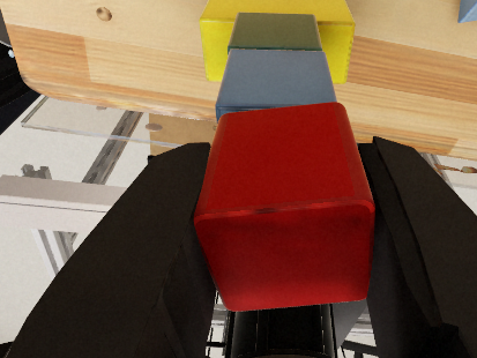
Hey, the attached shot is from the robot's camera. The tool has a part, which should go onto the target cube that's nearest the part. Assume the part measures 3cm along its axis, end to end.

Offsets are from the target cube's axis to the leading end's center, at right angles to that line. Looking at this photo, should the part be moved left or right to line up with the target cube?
It should be moved left.

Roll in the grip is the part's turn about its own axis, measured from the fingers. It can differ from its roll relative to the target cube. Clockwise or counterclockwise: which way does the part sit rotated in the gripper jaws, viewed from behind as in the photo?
Counterclockwise

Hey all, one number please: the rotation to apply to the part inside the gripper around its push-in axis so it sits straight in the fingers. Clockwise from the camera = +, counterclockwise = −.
5°

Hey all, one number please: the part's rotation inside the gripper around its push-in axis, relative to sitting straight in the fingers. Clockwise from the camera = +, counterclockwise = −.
-5°

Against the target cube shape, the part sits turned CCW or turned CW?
CCW

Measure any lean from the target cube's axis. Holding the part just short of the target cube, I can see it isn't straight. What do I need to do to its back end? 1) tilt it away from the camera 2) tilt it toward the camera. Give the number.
1

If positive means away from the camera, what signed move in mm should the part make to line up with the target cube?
+0.7 mm
